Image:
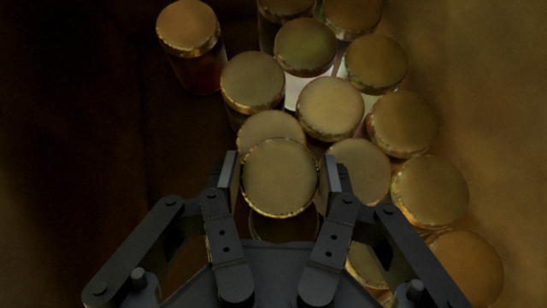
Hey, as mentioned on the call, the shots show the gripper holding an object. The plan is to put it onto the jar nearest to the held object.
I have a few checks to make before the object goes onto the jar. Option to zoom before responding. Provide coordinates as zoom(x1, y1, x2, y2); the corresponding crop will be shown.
zoom(200, 60, 400, 260)
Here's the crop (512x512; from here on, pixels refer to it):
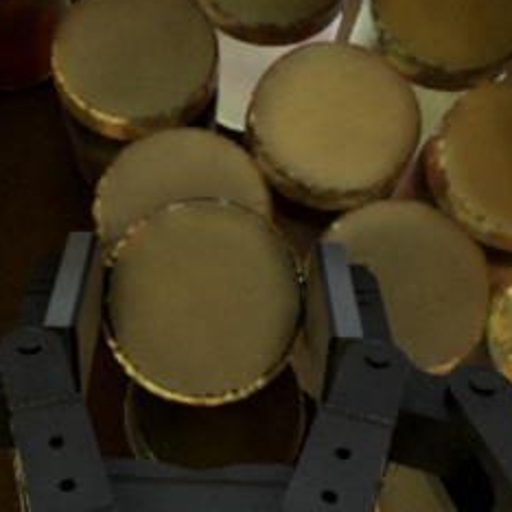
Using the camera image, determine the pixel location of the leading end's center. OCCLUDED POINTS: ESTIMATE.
[203, 301]
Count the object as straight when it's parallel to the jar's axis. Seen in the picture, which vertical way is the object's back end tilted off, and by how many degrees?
Down, 9.1°
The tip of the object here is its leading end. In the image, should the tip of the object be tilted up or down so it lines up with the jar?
down
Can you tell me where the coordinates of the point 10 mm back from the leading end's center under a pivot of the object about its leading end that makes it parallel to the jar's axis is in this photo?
[204, 291]
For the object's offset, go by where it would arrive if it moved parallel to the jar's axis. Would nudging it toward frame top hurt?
Yes
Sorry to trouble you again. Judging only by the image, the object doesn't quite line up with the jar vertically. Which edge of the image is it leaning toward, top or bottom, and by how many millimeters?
Top, 22.4 mm
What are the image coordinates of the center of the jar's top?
[217, 399]
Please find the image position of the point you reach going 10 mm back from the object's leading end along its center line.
[203, 297]
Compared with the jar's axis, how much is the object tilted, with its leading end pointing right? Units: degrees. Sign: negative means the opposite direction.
0.7
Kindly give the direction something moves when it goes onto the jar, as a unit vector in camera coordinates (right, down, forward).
[0.00, 0.31, 0.95]
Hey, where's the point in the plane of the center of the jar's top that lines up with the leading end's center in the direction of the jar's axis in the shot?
[202, 314]
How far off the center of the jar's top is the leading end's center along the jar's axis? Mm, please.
Unclear from nearly end-on: roughly 0 to 20 mm. A look from the side would settle it.
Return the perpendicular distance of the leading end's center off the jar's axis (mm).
22.7
